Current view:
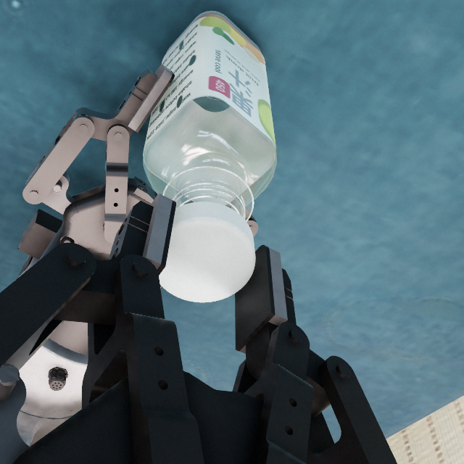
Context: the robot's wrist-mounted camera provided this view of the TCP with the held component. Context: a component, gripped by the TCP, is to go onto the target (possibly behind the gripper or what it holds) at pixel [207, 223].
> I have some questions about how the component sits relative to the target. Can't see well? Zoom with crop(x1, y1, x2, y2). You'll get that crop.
crop(70, 50, 350, 330)
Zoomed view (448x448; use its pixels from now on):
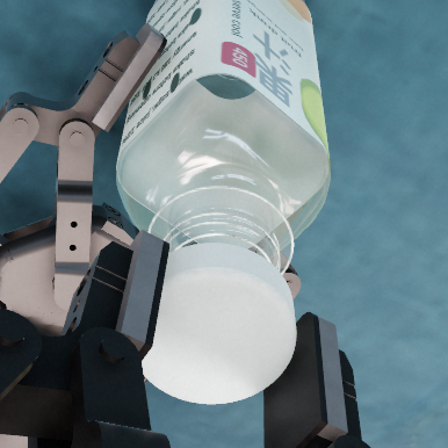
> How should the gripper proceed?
Swing the component's tail end 2 degrees left and 10 degrees to the far side, pivoting on its leading end. Shift the component 2.01 cm to the far side. Then slide it straight on.
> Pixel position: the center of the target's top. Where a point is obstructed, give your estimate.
(219, 277)
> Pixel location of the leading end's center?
(212, 313)
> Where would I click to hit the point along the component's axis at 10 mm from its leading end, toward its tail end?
(213, 337)
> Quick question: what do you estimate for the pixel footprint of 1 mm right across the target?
3.5
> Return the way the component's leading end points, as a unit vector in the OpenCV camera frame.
[-0.06, -0.54, 0.84]
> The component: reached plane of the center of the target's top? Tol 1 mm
No
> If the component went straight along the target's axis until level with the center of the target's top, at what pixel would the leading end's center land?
(217, 221)
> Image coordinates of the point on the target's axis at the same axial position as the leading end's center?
(214, 369)
